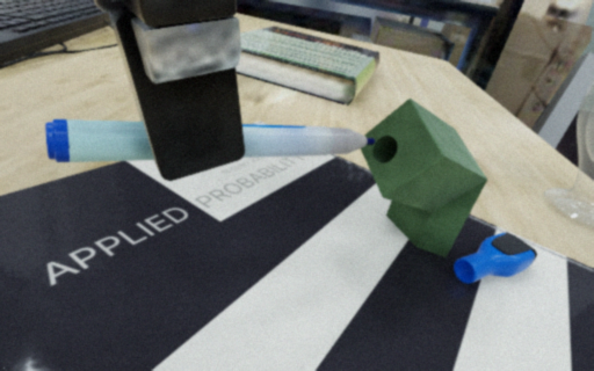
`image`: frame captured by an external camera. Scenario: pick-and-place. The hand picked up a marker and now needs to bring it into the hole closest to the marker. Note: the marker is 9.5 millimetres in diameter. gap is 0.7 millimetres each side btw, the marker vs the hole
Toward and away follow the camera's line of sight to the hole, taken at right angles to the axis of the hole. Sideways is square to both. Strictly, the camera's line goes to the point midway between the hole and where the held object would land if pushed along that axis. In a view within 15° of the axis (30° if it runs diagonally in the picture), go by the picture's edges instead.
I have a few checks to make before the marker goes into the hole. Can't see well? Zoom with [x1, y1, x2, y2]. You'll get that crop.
[290, 50, 470, 230]
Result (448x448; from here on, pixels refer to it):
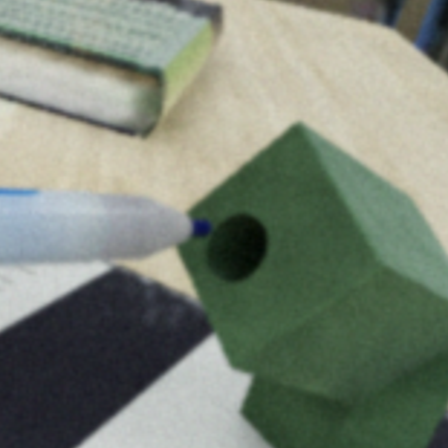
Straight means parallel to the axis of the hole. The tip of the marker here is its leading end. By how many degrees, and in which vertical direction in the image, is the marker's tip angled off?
17° up
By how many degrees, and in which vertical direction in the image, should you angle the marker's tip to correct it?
17° down
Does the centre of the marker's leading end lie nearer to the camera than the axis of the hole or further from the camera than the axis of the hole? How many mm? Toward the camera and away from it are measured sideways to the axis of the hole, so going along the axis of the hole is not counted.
nearer, 2 mm
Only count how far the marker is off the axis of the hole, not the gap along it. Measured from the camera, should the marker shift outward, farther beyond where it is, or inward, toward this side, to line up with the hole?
Outward
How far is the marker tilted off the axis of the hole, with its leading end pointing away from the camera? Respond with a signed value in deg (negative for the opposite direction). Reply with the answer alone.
-5
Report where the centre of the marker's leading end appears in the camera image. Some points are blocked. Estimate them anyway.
x=208, y=228
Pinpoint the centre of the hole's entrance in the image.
x=236, y=247
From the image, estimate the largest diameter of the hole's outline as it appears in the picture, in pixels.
71 px
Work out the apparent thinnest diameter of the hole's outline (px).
57 px
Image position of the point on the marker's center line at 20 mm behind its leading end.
x=99, y=228
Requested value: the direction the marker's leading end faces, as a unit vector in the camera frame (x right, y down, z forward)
[0.84, -0.06, 0.54]
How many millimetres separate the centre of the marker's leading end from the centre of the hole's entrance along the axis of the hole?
11 mm
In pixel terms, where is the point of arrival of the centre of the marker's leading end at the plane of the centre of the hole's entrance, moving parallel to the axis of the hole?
x=250, y=247
